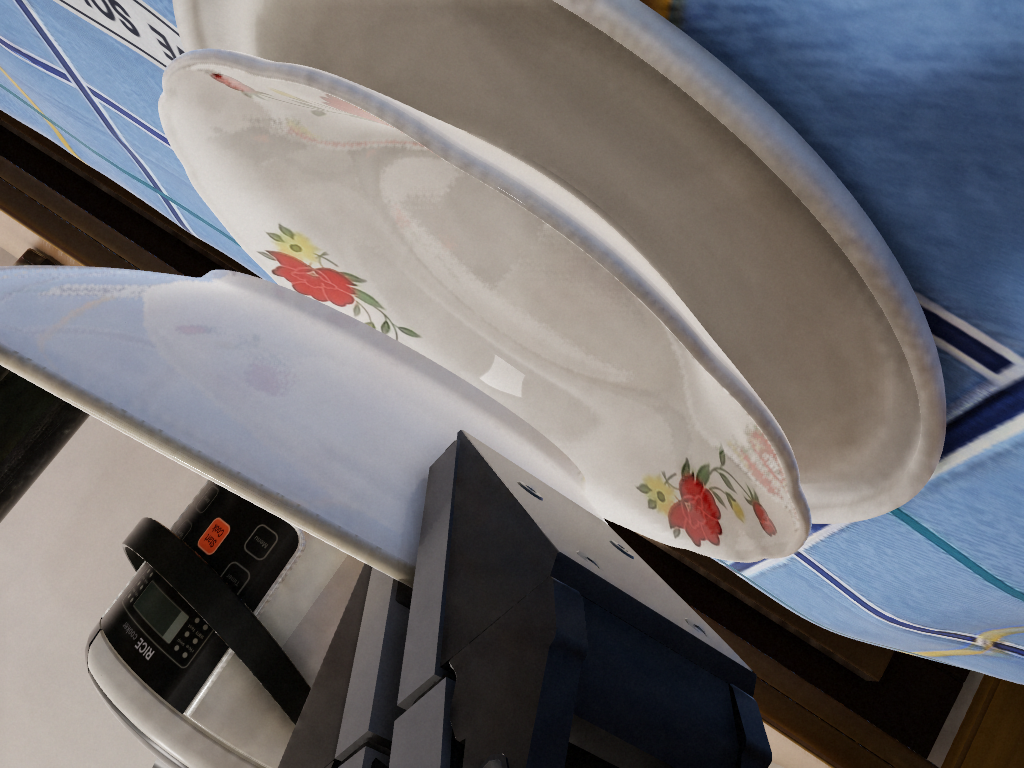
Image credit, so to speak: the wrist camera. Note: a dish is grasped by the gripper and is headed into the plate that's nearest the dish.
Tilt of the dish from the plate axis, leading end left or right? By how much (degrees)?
7.0° left

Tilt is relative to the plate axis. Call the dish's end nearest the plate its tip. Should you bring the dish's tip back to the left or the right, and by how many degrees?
The right, 7.0°

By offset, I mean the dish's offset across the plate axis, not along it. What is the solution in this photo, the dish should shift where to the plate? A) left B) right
B

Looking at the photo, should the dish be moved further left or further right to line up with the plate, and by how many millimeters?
Further right, 7.4 mm

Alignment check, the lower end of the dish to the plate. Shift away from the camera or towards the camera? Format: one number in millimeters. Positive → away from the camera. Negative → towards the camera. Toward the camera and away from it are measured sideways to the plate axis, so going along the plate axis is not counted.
+15.8

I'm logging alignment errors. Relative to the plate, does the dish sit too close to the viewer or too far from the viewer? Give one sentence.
It sits too close to the viewer.

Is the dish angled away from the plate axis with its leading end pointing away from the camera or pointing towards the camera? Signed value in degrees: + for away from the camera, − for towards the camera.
-1.3
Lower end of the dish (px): [397, 391]
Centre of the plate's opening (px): [463, 355]
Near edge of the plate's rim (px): [563, 237]
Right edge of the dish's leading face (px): [578, 493]
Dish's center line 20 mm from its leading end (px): [352, 469]
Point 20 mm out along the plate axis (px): [416, 419]
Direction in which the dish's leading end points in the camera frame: [0.46, -0.86, 0.23]
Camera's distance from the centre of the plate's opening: 20.9 cm
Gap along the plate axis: 20.1 mm
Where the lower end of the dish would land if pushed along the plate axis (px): [449, 322]
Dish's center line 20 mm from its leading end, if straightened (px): [343, 463]
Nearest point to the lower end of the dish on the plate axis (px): [416, 419]
